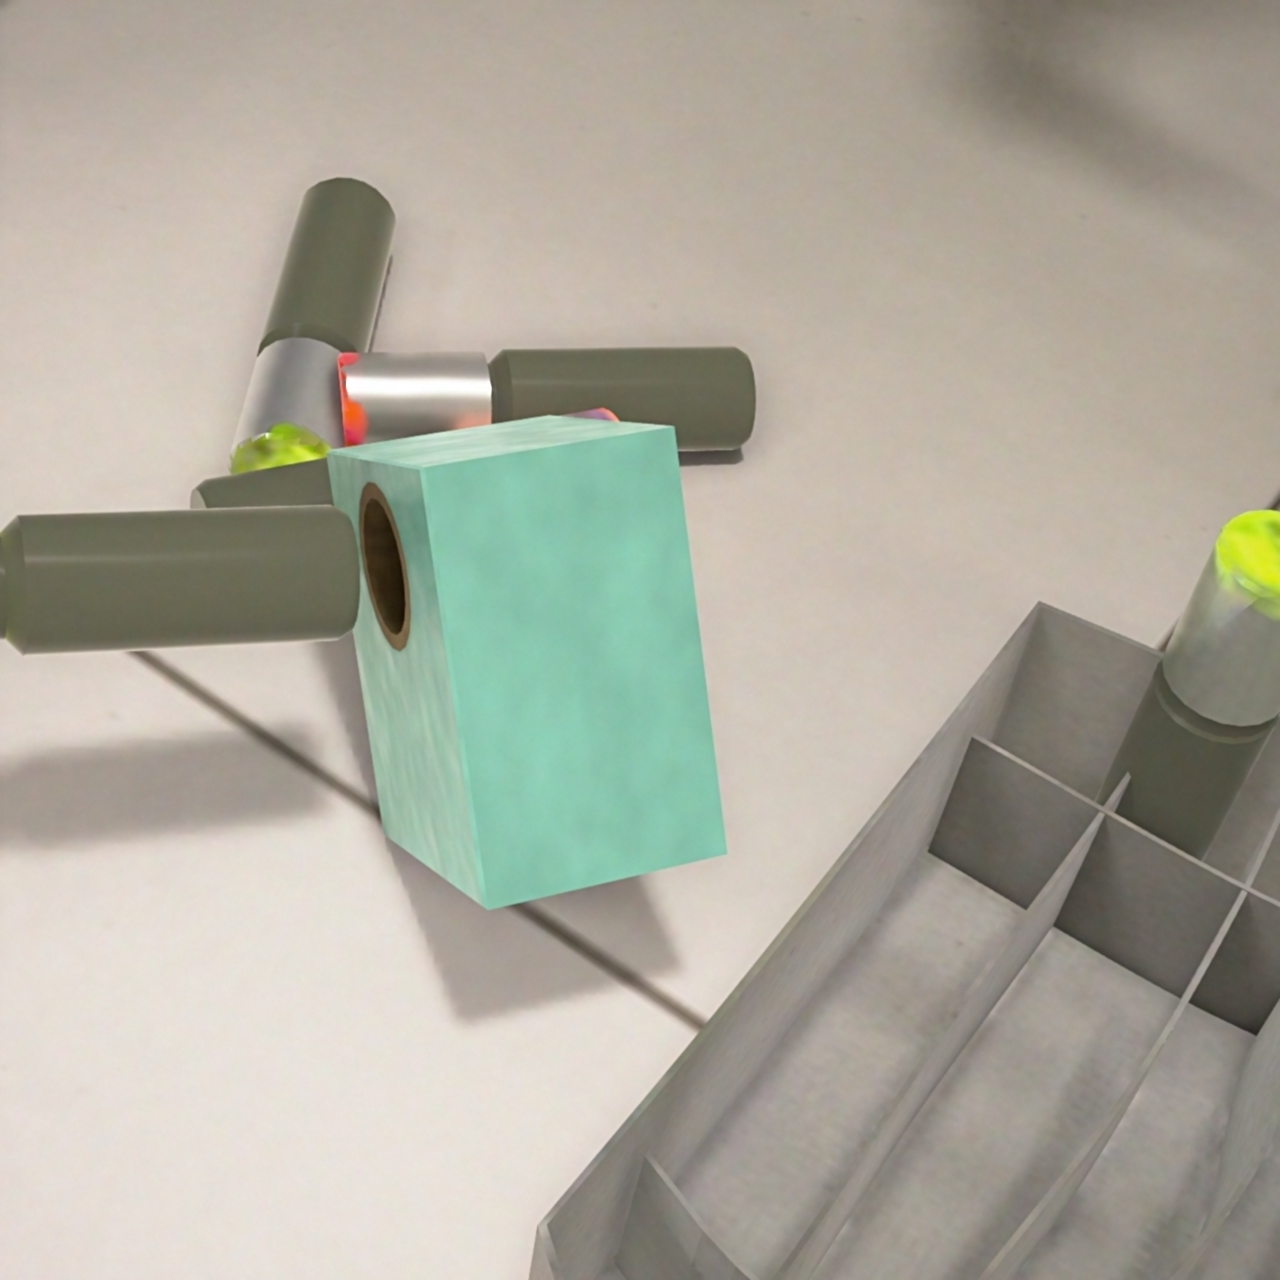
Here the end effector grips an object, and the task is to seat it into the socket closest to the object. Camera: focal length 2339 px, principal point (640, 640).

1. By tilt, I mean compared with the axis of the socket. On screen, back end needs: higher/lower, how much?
Lower, 7.5°

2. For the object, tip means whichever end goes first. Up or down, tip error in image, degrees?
Down 7.5°

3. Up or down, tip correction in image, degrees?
Up 7.5°
